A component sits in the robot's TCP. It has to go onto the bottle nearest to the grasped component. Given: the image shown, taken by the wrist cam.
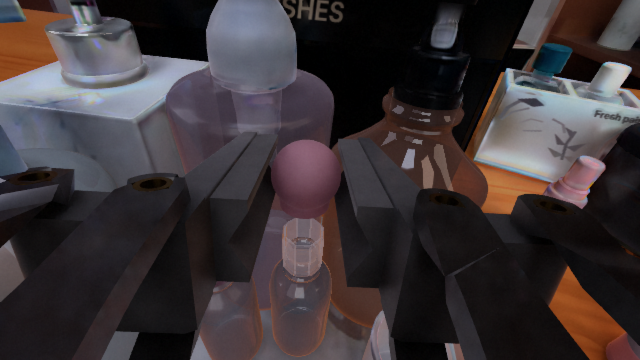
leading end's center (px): (304, 202)
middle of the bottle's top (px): (303, 230)
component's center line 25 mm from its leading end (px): (308, 145)
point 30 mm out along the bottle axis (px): (306, 175)
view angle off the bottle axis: 41°
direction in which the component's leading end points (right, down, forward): [-0.08, 0.82, 0.56]
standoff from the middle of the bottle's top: 16.5 mm
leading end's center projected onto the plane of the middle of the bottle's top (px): (303, 231)
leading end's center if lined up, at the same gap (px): (305, 202)
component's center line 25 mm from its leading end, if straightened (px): (307, 148)

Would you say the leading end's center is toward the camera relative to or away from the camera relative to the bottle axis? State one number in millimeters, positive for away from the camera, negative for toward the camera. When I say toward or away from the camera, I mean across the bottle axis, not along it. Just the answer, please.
-0.1

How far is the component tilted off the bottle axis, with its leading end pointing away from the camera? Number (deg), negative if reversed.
-4
